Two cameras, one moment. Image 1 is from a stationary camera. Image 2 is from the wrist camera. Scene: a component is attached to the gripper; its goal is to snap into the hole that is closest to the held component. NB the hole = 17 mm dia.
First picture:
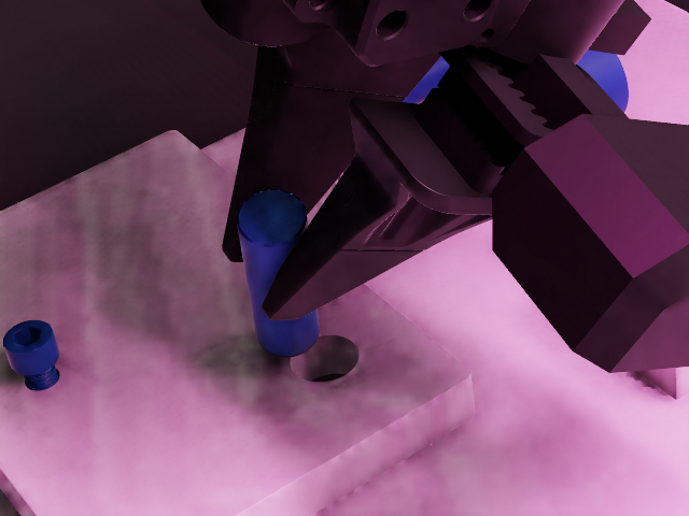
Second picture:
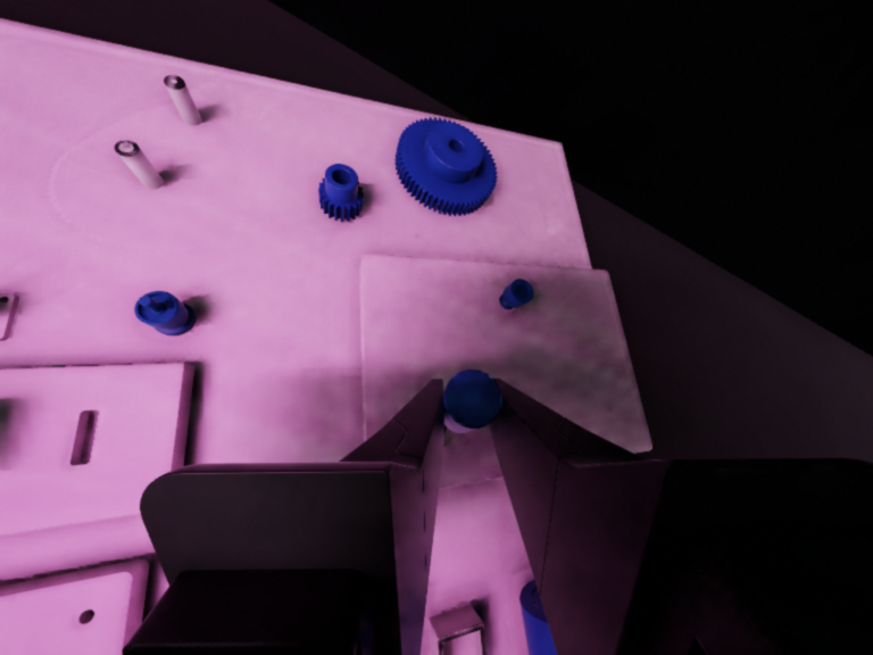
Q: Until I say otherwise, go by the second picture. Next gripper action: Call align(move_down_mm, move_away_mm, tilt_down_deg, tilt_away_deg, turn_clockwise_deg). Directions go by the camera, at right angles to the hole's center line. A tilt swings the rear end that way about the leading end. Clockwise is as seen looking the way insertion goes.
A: align(5.4, -7.7, 4, 17, 0)
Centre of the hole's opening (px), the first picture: (324, 357)
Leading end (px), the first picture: (287, 331)
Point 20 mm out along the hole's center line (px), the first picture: (312, 297)
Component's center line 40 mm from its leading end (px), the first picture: (274, 240)
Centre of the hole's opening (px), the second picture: (438, 426)
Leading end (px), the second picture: (460, 413)
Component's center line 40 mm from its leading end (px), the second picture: (469, 401)
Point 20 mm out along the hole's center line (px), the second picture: (454, 427)
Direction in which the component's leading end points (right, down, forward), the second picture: [0.00, 0.35, 0.94]
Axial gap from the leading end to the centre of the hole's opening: 6.4 mm
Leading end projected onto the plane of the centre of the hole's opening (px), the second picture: (454, 413)
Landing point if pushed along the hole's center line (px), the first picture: (291, 349)
